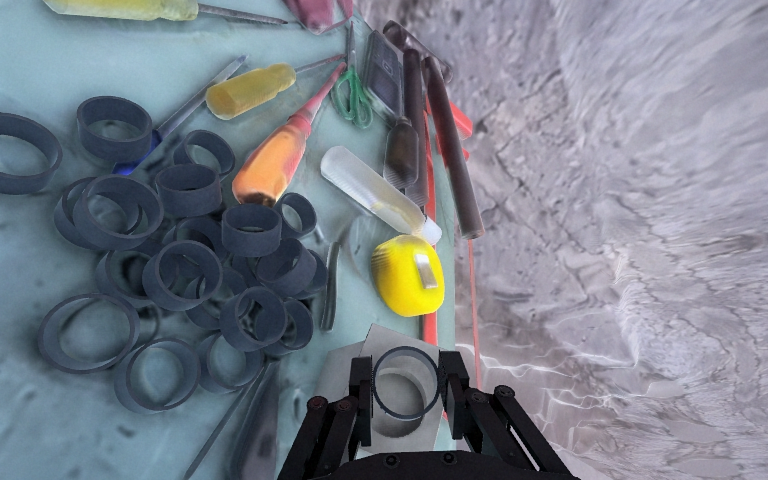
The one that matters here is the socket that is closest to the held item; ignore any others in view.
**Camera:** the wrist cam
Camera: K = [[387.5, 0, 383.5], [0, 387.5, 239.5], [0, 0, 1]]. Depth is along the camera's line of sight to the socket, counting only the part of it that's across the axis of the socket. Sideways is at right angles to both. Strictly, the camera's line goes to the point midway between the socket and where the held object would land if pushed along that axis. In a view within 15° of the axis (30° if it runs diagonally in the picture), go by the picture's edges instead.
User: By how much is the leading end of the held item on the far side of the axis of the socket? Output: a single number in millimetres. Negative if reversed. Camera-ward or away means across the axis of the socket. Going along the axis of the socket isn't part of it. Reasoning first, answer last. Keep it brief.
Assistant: Leading end at (404, 385), socket at (393, 400)
Gap along the axis ≈ 14.3 mm
Pushed straight in, it lands at (401, 394)
Its miss has a component of 9.3 px away from the camera
Scale that way ≈ 2.11 px/mm
Offset = 9.3 / 2.11 = 4.4 mm
Answer: 4.4
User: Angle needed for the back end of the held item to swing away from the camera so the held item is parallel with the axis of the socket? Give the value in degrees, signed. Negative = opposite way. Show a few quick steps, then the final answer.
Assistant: If it were straight, the held item would be seen about 18° from end-on
It's seen about 7° from end-on
Its back end leans 18 - 7 = 11° towards the camera, so its leading end points away from the camera
Answer: 11
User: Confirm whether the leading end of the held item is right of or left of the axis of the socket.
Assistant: Right
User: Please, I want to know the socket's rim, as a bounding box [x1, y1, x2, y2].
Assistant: [360, 367, 426, 437]
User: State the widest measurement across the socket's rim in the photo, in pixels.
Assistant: 71 px
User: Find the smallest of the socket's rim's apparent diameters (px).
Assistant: 66 px
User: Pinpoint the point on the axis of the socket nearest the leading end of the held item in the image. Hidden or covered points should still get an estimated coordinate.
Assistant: (396, 392)
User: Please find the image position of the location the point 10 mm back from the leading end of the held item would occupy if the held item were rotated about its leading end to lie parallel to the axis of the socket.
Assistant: (407, 378)
